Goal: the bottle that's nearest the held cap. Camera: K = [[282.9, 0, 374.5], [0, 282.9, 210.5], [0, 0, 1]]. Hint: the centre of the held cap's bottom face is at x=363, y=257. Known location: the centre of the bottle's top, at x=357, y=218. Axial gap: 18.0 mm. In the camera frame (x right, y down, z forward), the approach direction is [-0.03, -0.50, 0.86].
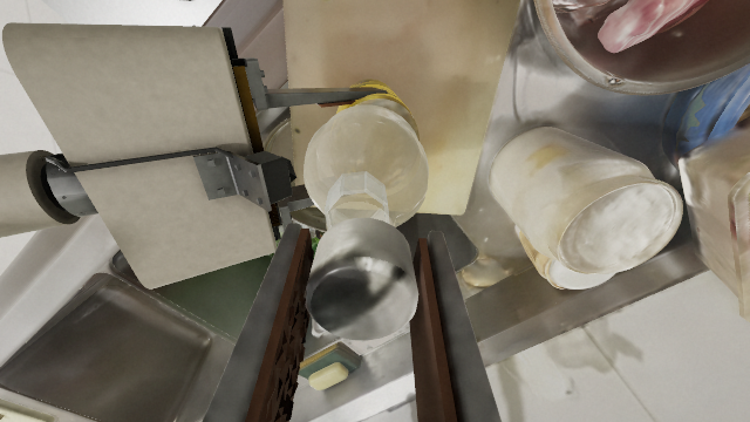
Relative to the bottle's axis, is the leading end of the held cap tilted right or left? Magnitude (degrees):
Right, 1.2°

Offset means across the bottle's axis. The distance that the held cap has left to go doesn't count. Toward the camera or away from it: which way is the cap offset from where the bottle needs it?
Away

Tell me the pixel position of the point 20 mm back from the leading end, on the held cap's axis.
x=361, y=308

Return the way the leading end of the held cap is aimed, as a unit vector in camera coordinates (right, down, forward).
[-0.01, -0.50, 0.87]

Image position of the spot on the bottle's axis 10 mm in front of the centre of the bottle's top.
x=356, y=234

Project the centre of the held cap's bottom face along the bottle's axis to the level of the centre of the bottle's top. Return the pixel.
x=363, y=226

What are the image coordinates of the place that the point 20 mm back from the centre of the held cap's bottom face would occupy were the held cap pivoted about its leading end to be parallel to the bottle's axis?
x=363, y=308

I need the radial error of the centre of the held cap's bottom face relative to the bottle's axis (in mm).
4.2 mm
